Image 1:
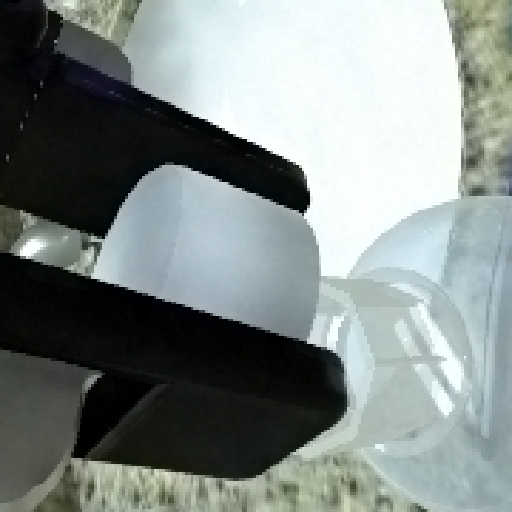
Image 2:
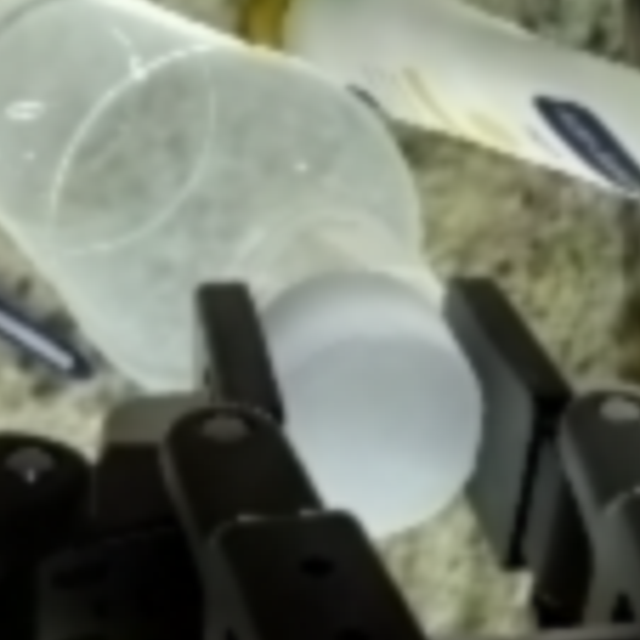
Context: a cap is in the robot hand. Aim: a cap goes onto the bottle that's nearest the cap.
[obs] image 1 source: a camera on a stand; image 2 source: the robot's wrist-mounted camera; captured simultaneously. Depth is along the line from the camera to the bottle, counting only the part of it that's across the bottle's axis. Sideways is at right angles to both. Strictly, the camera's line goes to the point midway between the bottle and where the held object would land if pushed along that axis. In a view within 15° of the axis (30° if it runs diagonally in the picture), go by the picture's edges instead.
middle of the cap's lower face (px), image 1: (255, 311)
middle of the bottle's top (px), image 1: (303, 364)
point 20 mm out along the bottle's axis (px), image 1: (170, 370)
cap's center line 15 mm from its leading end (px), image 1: (151, 279)
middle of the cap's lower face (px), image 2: (344, 371)
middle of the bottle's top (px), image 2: (385, 344)
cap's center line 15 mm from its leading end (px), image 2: (367, 427)
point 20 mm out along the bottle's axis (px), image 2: (464, 406)
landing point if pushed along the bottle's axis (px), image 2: (329, 359)
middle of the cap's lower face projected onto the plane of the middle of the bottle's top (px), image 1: (279, 312)

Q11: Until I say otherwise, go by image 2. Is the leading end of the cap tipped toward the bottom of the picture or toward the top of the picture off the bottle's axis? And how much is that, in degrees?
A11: up, 12 degrees

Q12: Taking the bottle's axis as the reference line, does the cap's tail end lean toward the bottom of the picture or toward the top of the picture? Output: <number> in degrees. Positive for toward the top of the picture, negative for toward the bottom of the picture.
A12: -12

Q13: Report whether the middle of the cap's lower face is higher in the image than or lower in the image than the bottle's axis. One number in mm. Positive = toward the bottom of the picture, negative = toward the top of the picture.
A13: +6

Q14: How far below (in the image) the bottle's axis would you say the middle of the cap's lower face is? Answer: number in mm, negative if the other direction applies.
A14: +6

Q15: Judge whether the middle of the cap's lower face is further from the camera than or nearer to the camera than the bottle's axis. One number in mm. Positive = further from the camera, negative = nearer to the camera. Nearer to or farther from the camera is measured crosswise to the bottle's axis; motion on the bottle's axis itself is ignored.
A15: -6

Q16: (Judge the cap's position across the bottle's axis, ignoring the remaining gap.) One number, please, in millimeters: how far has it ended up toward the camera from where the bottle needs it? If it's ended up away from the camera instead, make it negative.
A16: +6 mm

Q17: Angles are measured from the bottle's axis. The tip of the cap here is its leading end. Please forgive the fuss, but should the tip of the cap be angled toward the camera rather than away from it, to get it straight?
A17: Yes

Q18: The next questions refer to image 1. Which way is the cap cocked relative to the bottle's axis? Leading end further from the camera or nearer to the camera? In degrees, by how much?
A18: nearer, 10 degrees
